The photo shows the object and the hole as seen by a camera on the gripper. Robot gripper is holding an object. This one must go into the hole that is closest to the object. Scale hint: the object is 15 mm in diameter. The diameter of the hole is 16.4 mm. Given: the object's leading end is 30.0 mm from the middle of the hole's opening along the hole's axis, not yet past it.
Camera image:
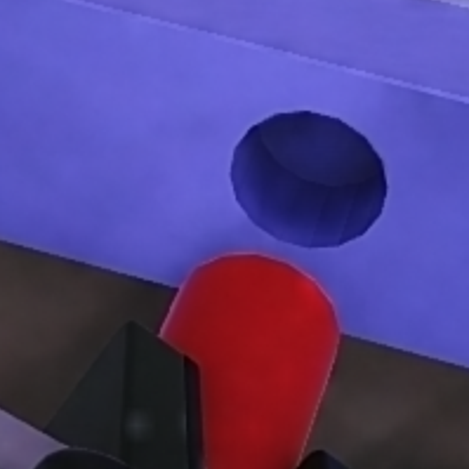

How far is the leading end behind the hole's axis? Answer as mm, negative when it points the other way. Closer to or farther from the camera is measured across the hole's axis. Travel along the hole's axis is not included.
-4.1
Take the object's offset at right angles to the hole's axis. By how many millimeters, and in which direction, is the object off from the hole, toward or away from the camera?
4.1 mm toward the camera
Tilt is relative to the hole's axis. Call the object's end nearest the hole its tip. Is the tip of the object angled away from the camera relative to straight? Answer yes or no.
no
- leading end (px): [261, 310]
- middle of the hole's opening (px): [307, 181]
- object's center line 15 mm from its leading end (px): [216, 426]
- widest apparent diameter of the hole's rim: 161 px
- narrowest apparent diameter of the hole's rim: 133 px
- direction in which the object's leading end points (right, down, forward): [0.31, -0.63, 0.71]
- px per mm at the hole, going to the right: 9.6
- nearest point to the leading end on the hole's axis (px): [247, 343]
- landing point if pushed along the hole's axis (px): [320, 149]
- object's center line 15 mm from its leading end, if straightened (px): [225, 408]
